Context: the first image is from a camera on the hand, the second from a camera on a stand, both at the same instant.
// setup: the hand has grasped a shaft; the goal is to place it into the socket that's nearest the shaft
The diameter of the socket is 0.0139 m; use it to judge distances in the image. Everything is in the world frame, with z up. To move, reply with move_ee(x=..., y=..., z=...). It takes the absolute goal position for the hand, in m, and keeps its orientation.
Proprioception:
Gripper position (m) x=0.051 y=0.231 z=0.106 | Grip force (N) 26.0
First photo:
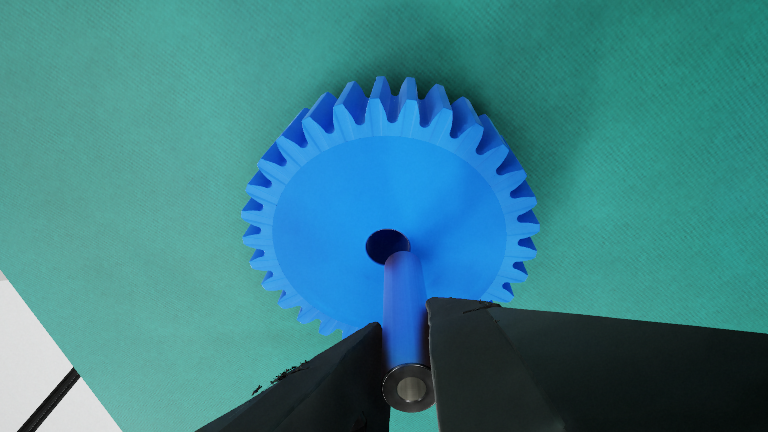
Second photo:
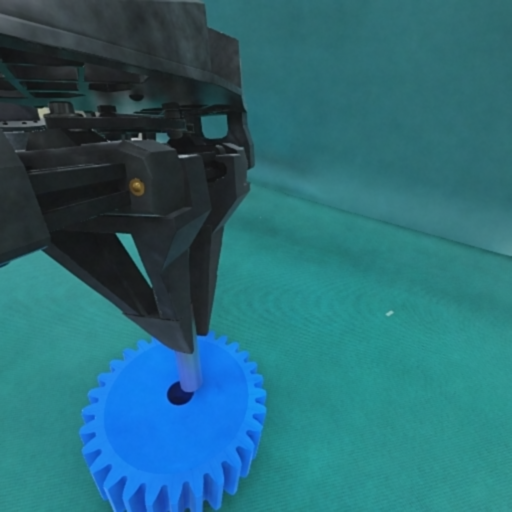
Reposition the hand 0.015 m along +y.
move_ee(x=0.051, y=0.246, z=0.106)
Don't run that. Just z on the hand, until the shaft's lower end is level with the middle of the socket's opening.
move_ee(x=0.051, y=0.231, z=0.100)
